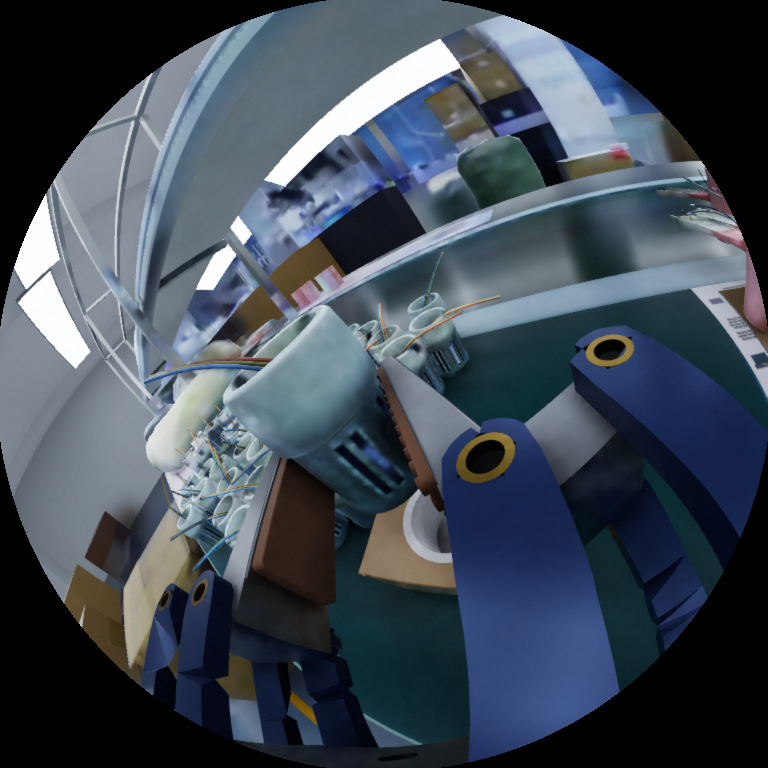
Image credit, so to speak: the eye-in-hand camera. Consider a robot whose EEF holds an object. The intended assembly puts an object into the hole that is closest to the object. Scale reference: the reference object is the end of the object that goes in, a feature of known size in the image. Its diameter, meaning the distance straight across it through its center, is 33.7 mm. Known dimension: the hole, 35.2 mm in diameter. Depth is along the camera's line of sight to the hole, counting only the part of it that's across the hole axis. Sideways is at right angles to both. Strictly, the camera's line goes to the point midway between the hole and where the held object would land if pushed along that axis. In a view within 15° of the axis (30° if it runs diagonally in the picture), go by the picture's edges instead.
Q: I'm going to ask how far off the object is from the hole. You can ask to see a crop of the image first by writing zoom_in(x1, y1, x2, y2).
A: zoom_in(90, 200, 530, 640)
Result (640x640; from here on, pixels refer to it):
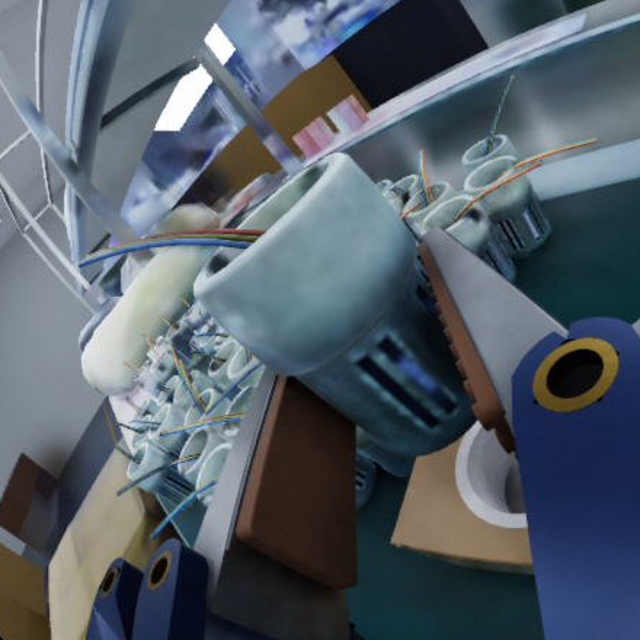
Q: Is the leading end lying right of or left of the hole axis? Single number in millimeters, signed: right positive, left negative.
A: -4.9
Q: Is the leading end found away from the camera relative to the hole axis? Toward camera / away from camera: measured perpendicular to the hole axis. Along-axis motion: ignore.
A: yes
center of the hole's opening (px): [524, 452]
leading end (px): [429, 390]
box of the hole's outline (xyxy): [467, 397, 587, 513]
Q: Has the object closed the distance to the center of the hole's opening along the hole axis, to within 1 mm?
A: no
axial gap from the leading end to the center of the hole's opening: 33.9 mm
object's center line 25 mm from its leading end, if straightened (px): [360, 323]
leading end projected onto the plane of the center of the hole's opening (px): [492, 447]
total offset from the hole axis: 10.2 mm
